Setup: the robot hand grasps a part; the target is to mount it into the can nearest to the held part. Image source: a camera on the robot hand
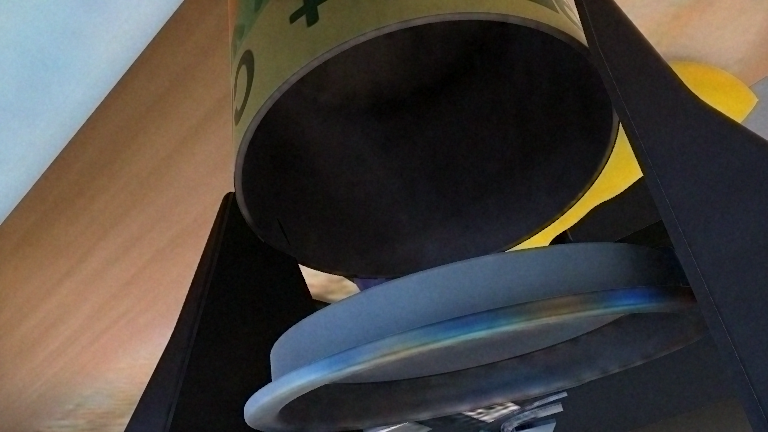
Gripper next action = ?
Swing the part's back end 11.5 deg towards the camera, pivoting on its leading end. Shift the part 3.5 mm towards the camera. Then guide it straight in.
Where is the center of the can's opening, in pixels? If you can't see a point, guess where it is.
[430, 177]
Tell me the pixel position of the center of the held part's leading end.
[468, 323]
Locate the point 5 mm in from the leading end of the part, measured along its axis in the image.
[476, 356]
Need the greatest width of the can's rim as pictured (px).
377
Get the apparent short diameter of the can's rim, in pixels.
241
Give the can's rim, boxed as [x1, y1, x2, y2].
[244, 23, 612, 275]
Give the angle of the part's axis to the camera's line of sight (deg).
76.7
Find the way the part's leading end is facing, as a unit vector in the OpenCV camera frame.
[-0.19, -0.89, 0.41]
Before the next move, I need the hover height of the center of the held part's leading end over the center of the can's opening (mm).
26.1
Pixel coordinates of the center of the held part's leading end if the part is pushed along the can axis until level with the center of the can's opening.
[431, 189]
